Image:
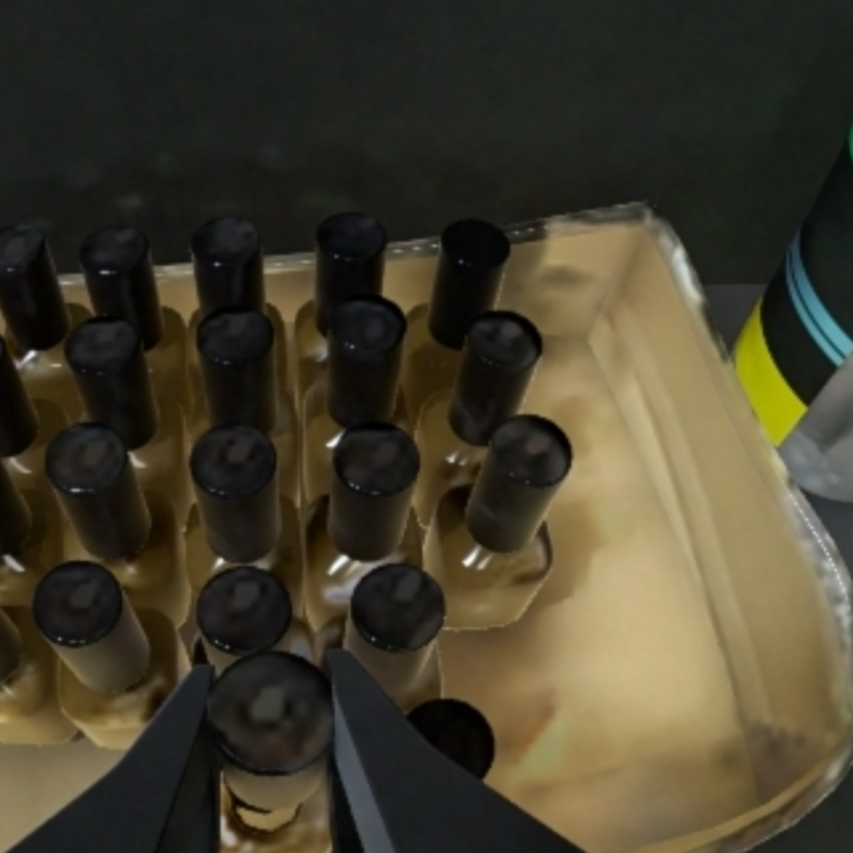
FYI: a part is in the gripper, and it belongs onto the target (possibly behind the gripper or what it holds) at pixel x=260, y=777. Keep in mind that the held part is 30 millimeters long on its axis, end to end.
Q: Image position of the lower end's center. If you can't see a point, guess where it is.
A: (274, 760)

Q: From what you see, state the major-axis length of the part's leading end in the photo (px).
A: 106 px

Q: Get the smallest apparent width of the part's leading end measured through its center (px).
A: 101 px

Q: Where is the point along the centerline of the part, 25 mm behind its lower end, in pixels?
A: (272, 719)

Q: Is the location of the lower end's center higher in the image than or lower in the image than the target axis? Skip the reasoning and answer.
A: higher

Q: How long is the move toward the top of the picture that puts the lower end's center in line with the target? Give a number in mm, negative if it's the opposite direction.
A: -2

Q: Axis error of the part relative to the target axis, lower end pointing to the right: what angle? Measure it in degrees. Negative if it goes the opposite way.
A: -1
